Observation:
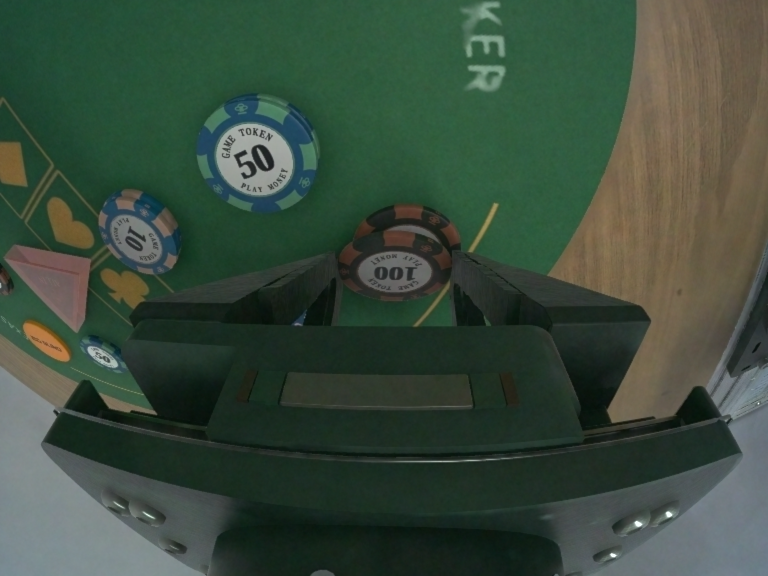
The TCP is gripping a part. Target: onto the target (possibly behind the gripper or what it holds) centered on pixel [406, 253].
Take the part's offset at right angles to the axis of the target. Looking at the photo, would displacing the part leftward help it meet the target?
No
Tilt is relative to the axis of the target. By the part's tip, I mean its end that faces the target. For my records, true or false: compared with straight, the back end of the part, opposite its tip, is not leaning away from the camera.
False
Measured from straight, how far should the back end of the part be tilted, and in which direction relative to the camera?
13°, toward the camera
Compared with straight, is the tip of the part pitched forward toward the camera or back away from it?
The tip is pitched forward toward the camera.
